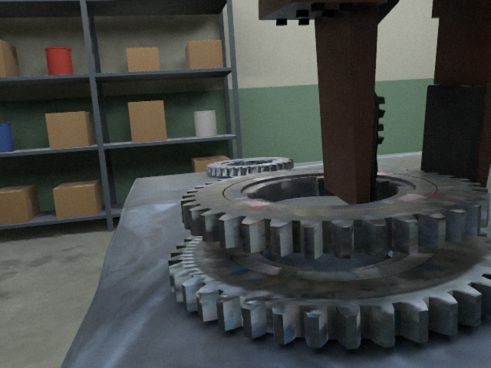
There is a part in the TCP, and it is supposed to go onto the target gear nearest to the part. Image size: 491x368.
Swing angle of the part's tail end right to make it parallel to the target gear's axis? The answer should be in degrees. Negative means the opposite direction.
-1

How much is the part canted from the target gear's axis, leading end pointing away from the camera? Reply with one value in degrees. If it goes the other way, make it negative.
1
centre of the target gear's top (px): [326, 240]
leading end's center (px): [325, 213]
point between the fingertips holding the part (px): [400, 189]
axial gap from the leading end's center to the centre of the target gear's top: 9.4 mm
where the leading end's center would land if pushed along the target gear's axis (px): [326, 240]
